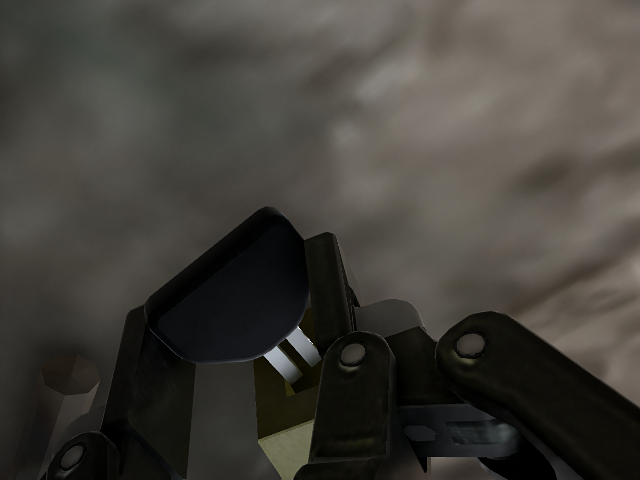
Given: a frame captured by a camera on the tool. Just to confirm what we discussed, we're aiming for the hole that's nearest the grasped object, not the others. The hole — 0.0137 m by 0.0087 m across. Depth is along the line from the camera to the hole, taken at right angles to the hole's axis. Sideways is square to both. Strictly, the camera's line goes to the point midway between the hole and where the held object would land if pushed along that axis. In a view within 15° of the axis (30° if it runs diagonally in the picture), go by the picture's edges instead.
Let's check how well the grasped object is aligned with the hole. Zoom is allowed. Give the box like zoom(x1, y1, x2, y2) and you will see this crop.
zoom(170, 250, 400, 480)
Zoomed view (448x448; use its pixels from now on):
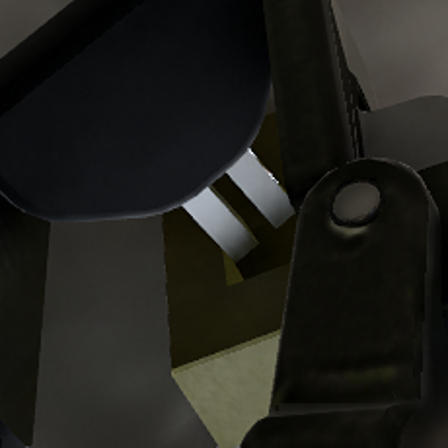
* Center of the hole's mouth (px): (270, 245)
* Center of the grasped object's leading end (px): (259, 224)
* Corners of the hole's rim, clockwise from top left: (221, 240), (312, 206), (322, 250), (227, 286)
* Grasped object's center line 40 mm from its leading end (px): (83, 25)
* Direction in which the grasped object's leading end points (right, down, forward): [0.51, 0.70, 0.50]
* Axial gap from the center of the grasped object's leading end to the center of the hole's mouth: 3 mm
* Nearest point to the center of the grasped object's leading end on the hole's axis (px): (264, 232)
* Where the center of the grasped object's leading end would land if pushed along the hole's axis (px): (266, 237)
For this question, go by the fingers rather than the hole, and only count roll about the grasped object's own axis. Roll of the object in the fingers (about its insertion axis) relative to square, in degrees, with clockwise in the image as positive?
-20°
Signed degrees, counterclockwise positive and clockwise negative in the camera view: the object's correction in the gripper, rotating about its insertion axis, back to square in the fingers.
-20°
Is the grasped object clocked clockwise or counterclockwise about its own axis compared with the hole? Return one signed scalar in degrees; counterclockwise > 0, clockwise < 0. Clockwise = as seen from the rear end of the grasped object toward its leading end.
17
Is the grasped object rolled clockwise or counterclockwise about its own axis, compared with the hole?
Counterclockwise
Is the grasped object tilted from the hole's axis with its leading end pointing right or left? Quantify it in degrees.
Right, 11°
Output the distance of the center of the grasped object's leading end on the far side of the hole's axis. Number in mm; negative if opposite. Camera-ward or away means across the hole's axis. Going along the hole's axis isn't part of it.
2
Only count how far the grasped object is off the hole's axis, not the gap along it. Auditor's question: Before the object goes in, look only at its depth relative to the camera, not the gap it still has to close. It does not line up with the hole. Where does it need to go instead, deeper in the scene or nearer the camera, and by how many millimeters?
Nearer the camera, 2 mm
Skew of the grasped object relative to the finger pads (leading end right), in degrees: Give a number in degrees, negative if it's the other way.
9
